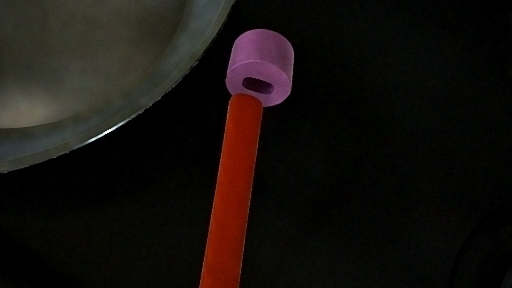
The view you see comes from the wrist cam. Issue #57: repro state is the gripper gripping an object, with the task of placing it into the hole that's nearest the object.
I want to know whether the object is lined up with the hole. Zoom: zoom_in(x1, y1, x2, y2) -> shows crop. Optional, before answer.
zoom_in(200, 10, 360, 170)
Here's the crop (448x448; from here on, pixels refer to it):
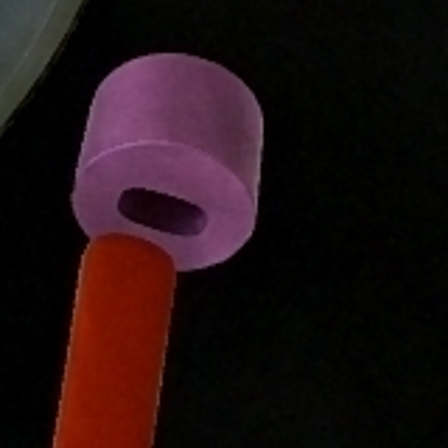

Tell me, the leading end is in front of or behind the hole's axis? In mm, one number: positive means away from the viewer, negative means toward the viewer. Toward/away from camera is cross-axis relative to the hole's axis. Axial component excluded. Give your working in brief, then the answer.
Leading end at (132, 242), hole at (162, 212)
Gap along the axis ≈ 14.3 mm
Pushed straight in, it lands at (143, 183)
Its miss has a component of 25.6 px toward the viewer
Scale that way ≈ 3.72 px/mm
Offset = 25.6 / 3.72 = 6.9 mm
Answer: -6.9

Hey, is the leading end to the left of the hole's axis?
Yes
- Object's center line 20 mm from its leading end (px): (118, 336)
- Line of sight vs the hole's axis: 48°
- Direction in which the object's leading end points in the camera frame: [0.10, -0.85, 0.52]
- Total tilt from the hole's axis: 1°
